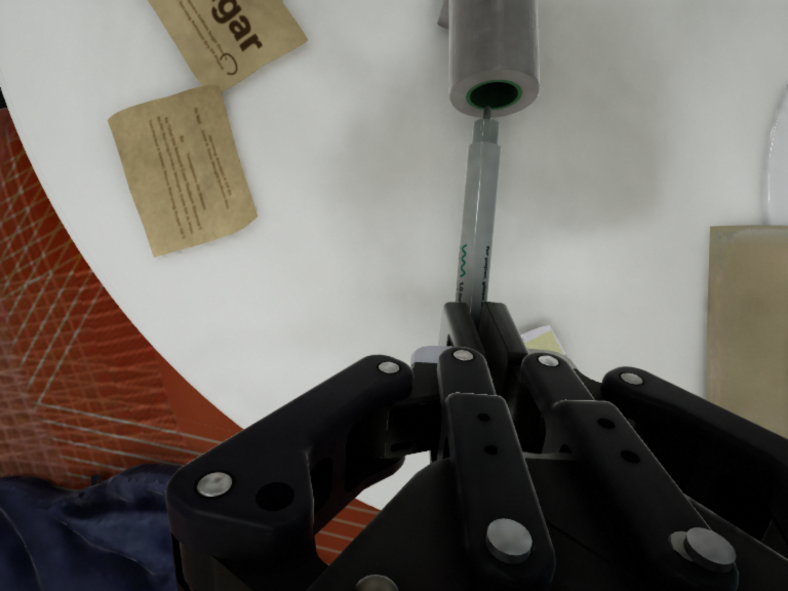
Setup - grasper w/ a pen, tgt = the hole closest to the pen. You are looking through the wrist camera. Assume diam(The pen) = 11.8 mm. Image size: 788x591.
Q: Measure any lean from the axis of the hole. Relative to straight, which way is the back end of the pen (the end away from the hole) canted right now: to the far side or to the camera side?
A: Far side

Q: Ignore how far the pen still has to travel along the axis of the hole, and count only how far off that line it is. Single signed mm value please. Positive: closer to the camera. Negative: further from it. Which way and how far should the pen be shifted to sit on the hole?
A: 3.0

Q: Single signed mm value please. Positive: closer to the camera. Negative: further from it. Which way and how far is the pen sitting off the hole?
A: -3.0

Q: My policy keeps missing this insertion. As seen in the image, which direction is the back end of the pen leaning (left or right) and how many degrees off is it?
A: Left, 6 degrees

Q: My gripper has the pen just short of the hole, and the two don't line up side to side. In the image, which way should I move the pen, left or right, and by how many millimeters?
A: Right, 2.1 mm

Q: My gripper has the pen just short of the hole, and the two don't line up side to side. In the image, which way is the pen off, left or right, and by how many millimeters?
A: Left, 2.1 mm

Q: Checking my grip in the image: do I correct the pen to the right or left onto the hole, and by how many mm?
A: Right, 2.1 mm
